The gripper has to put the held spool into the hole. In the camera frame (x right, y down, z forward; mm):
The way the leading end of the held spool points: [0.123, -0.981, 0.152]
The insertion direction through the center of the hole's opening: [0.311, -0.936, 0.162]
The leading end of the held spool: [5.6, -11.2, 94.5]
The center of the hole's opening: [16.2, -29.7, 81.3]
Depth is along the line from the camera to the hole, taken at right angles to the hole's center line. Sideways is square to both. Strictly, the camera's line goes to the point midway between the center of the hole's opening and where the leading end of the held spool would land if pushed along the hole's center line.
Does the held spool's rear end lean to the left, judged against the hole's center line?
no
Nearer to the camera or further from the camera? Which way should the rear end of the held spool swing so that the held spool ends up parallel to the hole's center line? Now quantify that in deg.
nearer, 1 degree
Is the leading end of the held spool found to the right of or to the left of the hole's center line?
left
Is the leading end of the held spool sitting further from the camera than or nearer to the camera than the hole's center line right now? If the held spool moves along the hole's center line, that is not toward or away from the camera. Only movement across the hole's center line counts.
further
